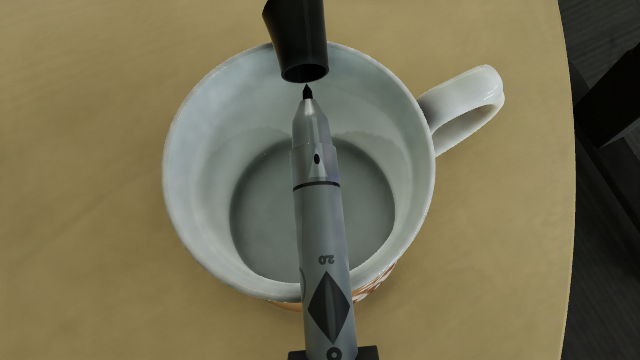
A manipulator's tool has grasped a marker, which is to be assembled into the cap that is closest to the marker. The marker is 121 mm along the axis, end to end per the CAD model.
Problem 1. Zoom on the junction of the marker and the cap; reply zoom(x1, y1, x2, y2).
zoom(240, 50, 360, 170)
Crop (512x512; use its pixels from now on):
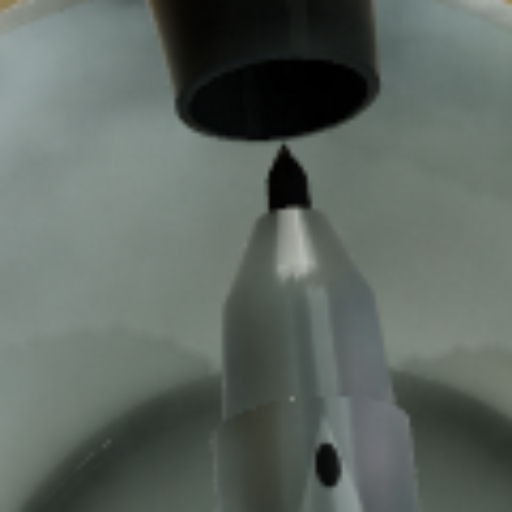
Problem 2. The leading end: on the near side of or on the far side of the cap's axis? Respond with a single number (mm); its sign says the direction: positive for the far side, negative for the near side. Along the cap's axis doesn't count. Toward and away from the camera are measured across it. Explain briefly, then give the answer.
Leading end at [283, 142], cap at [278, 98]
Gap along the axis ≈ 2.9 mm
Pushed straight in, it lands at [279, 107]
Its miss has a component of 9.1 px to the far side
Scale that way ≈ 5.61 px/mm
Offset = 9.1 / 5.61 = 1.6 mm
Answer: 1.6
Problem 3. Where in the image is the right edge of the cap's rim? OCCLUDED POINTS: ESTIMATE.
[368, 88]
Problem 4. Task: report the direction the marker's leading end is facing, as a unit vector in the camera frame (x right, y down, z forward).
[-0.09, -0.95, 0.28]
